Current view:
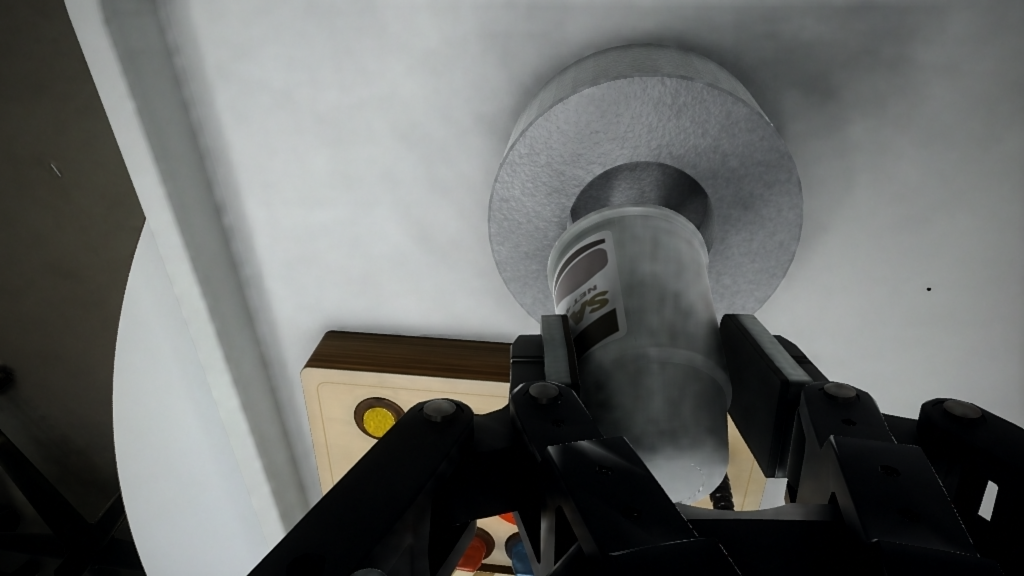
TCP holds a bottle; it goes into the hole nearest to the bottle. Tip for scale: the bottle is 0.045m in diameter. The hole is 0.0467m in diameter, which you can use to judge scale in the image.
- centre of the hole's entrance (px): [640, 231]
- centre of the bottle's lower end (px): [626, 267]
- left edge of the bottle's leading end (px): [548, 278]
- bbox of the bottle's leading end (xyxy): [547, 201, 706, 324]
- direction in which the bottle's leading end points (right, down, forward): [0.01, -0.66, 0.75]
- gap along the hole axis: 27 mm
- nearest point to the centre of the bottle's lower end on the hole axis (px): [644, 271]
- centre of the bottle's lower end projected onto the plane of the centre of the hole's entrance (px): [624, 228]

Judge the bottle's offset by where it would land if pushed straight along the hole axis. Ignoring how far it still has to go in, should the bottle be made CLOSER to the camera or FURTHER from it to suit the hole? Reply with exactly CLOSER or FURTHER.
FURTHER

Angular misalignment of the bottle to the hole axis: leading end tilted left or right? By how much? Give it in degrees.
left, 4°

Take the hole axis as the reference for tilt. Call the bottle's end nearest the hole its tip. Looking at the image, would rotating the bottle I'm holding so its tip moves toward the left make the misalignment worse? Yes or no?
Yes

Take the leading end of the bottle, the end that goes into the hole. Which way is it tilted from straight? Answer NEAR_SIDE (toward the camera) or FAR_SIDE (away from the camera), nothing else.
NEAR_SIDE

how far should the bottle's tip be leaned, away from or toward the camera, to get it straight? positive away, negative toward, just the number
+12°
